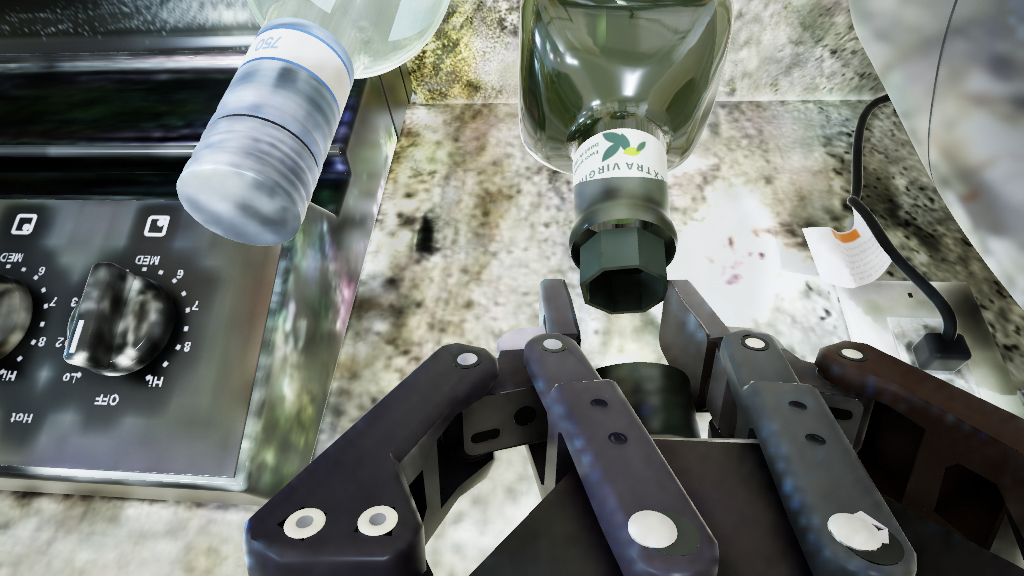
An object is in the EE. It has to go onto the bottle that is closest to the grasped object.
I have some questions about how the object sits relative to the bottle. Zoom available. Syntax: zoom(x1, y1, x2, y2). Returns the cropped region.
zoom(510, 200, 770, 460)
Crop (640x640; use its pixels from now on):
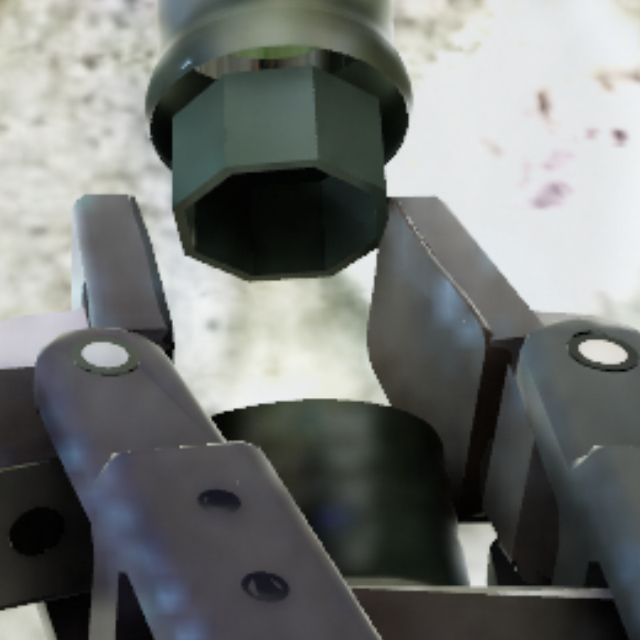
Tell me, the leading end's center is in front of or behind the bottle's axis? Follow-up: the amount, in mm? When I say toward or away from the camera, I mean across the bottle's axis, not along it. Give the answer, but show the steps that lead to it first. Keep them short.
Leading end at x=289, y=462, bottle at x=281, y=224
Gap along the axis ≈ 29.8 mm
Pushed straight on, it lands at x=279, y=225
Its miss has a component of 1.1 px away from the viewer
Scale that way ≈ 4.88 px/mm
Offset = 1.1 / 4.88 = 0.2 mm
So: 0.2 mm behind
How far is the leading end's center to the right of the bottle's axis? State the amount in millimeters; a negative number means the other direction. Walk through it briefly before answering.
Leading end at x=289, y=462, bottle at x=281, y=224
Gap along the axis ≈ 29.8 mm
Pushed straight on, it lands at x=279, y=225
Its miss has a component of 1.6 px to the left
Scale that way ≈ 8.8 px/mm
Offset = 1.6 / 8.8 = 0.2 mm
So: -0.2
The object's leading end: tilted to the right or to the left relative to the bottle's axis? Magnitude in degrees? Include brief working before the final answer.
Leading end at x=289, y=462
10 mm back along its center line: x=301, y=555
If it were straight, that would be at x=293, y=553
The difference has a component of 8.4 px to the right
At about 10.15 px/mm, that's 8.4 / 10.15 = 0.8 mm
Its tail end leans asin(0.8 / 10) = 5° that way, so its leading end points to the left
So: 5 degrees left
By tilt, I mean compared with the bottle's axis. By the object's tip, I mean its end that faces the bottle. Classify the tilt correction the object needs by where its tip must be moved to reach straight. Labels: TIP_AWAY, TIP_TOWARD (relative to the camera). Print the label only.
TIP_AWAY
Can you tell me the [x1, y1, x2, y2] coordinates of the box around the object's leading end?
[139, 397, 443, 515]
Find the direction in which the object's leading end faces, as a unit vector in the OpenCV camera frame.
[-0.02, -0.84, 0.54]
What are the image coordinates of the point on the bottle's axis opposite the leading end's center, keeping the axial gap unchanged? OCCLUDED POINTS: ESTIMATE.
x=291, y=461
